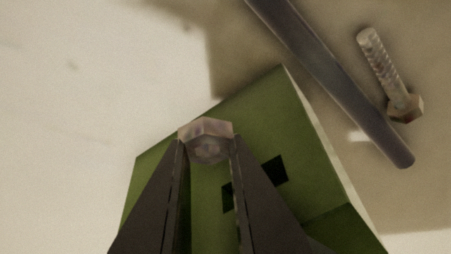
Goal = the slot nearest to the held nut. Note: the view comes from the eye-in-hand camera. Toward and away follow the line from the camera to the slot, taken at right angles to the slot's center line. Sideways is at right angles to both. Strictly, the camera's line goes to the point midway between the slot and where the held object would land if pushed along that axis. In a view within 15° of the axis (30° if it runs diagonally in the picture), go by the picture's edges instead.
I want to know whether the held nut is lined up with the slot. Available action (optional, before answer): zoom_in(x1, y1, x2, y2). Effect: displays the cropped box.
zoom_in(130, 70, 300, 240)
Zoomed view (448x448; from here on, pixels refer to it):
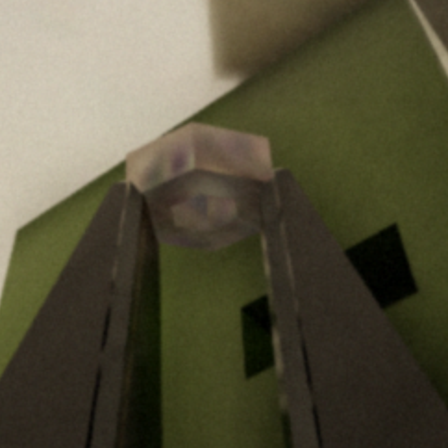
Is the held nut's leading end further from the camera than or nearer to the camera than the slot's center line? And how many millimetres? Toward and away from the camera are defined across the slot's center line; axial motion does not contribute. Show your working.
Leading end at (242,216), slot at (321,300)
Gap along the axis ≈ 9.7 mm
Pushed straight in, it lands at (308,282)
Its miss has a component of 21.9 px further from the camera
Scale that way ≈ 7.74 px/mm
Offset = 21.9 / 7.74 = 2.8 mm
Final answer: further, 2.8 mm
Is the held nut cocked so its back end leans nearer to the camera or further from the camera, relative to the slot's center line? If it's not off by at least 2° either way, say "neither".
nearer
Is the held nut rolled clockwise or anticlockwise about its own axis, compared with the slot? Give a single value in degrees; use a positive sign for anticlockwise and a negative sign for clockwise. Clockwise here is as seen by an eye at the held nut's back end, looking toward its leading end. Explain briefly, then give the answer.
Across its leading end, its midline runs from (203,233) to (283,199)
Matched to the slot, that would run from (204,240) to (282,192)
So it's rolled about 10° clockwise
Final answer: -10
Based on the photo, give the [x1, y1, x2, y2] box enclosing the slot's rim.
[240, 222, 417, 380]
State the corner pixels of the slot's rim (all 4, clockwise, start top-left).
(240,308), (396,222), (417,291), (245,380)
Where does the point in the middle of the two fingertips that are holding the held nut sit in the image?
(205,186)
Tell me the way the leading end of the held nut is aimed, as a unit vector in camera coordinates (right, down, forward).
[0.56, 0.43, 0.71]
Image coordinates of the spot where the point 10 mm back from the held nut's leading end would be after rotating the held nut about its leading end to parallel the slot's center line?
(164,137)
